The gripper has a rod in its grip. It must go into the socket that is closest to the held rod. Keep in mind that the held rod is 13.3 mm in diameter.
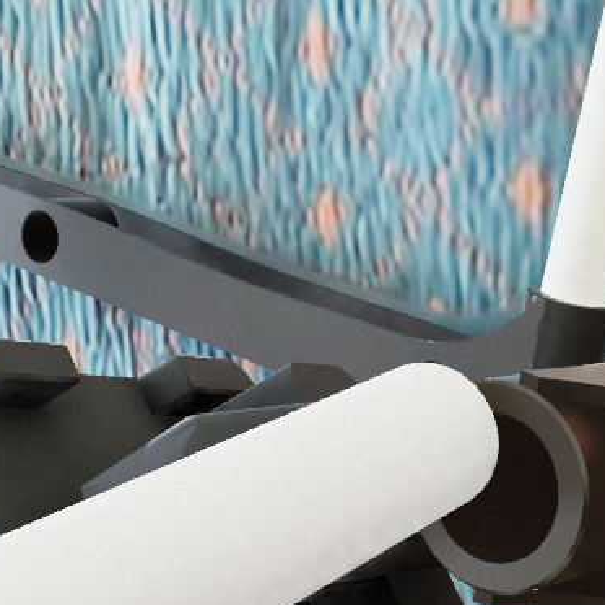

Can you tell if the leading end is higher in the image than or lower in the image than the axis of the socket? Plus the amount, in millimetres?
higher, 6 mm

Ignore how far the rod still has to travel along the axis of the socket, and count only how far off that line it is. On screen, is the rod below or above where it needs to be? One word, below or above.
above

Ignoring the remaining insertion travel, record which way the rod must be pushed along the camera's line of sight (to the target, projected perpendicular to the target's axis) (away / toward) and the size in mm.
Toward, 4 mm

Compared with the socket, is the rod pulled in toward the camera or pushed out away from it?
Pushed out

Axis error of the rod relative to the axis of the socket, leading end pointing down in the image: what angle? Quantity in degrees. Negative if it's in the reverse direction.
-9

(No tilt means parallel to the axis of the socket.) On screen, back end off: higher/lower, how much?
Lower, 9°

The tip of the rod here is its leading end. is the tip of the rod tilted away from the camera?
yes

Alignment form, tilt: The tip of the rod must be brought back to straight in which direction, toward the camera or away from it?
The tip must be brought back 9° toward the camera.

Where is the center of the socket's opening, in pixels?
(494, 488)

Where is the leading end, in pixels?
(429, 436)

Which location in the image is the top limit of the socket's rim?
(480, 412)

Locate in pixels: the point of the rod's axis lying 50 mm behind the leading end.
(107, 598)

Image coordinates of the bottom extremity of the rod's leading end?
(448, 508)

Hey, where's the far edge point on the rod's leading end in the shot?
(365, 450)

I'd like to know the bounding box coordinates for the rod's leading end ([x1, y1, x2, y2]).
[362, 362, 498, 509]

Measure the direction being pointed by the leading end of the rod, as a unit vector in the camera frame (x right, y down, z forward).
[0.40, -0.21, 0.89]

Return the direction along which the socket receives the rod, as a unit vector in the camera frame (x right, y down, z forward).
[0.56, -0.09, 0.82]

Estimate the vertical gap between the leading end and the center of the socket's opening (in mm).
3 mm

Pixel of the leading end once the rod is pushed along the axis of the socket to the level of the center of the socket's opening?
(451, 432)

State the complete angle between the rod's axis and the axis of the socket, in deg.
12 deg
